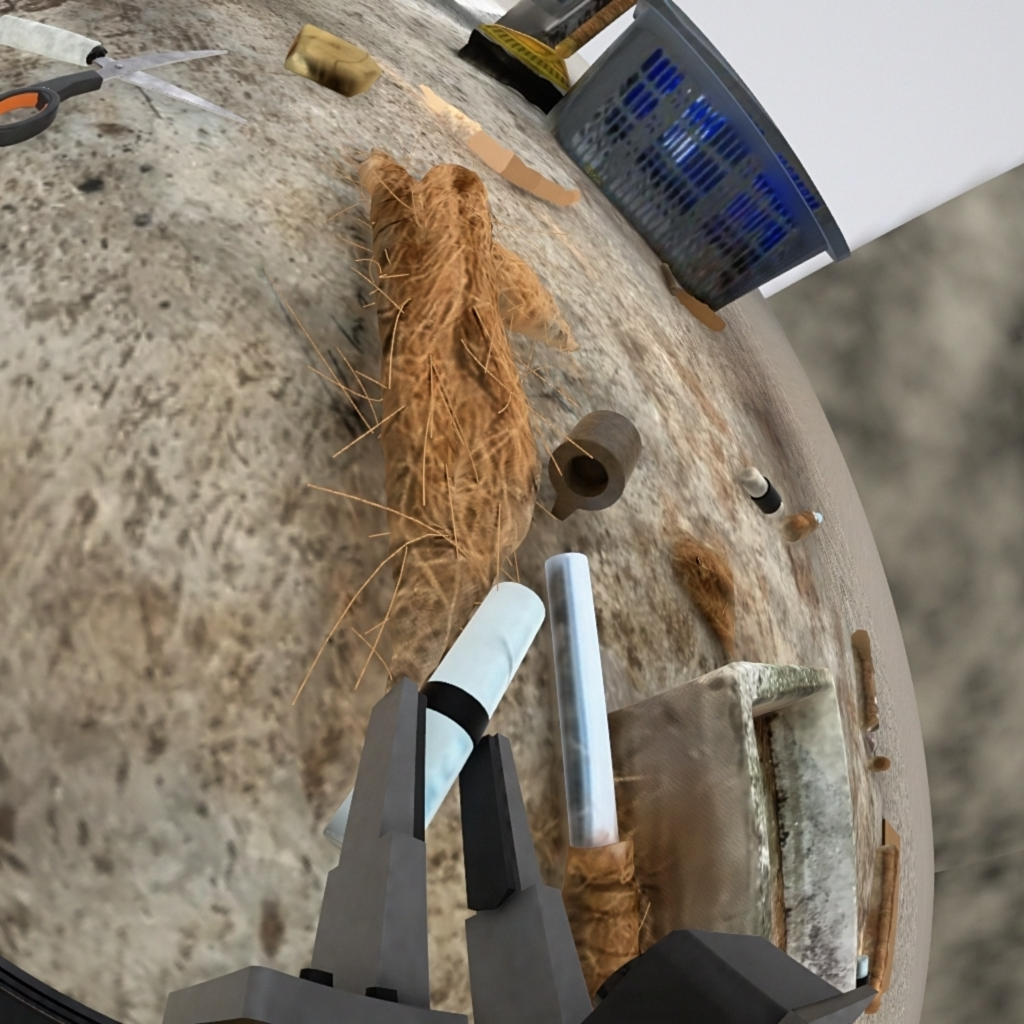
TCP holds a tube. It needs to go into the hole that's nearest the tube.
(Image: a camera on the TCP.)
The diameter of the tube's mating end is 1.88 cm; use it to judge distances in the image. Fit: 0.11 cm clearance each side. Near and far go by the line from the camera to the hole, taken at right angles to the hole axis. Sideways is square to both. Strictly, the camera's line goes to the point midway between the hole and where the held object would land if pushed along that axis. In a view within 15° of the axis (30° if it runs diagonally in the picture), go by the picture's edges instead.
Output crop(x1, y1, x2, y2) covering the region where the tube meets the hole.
crop(290, 390, 730, 830)
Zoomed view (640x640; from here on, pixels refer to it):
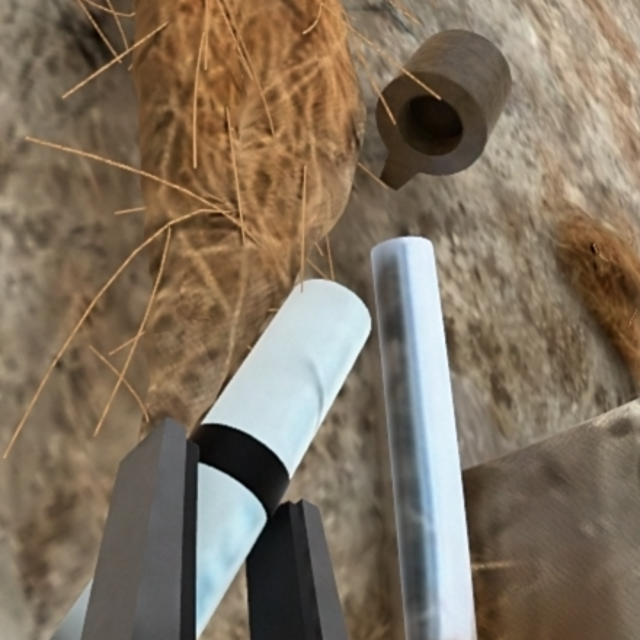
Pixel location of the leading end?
(330,312)
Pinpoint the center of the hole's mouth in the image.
(429,126)
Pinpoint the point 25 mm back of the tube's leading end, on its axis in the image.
(280,394)
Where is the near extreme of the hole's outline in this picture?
(445,100)
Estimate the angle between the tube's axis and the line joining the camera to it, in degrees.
48
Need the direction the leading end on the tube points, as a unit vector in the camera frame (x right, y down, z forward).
[0.39, -0.51, 0.77]
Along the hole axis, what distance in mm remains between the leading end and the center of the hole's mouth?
86.5 mm
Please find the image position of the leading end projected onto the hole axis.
(309,307)
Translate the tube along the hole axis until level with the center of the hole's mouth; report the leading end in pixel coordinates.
(445,128)
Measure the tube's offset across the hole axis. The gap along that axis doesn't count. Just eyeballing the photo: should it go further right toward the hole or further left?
It should go further left.
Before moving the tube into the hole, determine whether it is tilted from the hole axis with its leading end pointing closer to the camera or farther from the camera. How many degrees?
1 deg farther
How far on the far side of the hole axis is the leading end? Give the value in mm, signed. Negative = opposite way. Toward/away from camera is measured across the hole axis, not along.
-2.3
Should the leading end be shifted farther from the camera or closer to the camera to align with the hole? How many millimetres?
2.3 mm farther
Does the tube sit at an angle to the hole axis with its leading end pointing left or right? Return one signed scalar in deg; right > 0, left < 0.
-1
